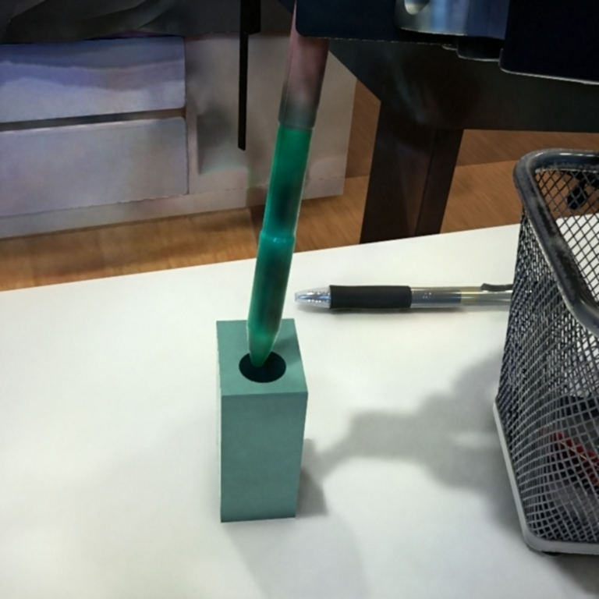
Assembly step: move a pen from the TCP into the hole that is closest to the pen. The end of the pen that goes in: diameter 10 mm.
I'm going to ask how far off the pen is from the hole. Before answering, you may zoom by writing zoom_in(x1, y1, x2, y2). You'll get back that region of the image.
zoom_in(180, 260, 360, 440)
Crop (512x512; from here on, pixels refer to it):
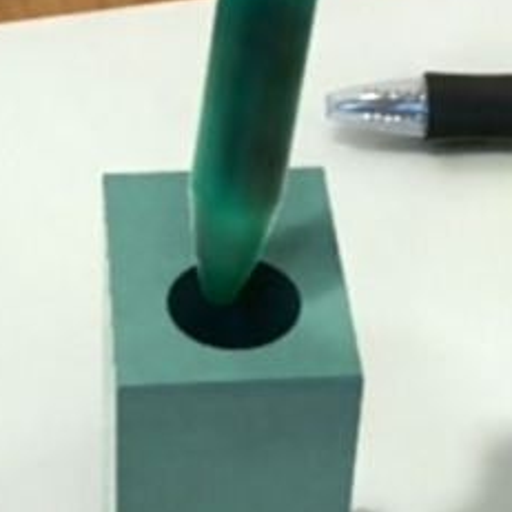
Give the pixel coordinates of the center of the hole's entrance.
[234, 302]
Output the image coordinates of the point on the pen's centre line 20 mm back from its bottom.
[245, 131]
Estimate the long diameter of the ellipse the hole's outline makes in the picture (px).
136 px
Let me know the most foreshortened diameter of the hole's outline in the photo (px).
93 px
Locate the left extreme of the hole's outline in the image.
[166, 299]
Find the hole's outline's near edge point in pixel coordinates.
[232, 350]
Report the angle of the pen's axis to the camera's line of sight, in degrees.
59.4°
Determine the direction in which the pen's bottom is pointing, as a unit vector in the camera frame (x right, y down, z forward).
[-0.16, 0.89, 0.42]
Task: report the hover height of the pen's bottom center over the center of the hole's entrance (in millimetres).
1.2 mm
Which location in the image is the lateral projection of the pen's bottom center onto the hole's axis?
[234, 294]
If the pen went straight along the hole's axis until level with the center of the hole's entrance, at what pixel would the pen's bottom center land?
[217, 306]
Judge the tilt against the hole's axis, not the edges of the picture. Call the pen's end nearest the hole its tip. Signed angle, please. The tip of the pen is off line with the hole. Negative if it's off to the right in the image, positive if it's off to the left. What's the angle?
5.7°
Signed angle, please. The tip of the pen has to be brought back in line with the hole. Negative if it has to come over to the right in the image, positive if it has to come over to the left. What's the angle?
-5.7°
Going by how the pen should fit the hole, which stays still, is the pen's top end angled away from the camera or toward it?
The top end is angled 12.7 degrees away from the camera.
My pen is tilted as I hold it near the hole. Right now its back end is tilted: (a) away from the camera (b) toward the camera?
a
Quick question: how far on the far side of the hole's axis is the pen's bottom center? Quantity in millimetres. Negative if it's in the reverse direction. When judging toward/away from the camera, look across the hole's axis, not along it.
-0.8
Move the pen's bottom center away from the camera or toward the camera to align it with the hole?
Away
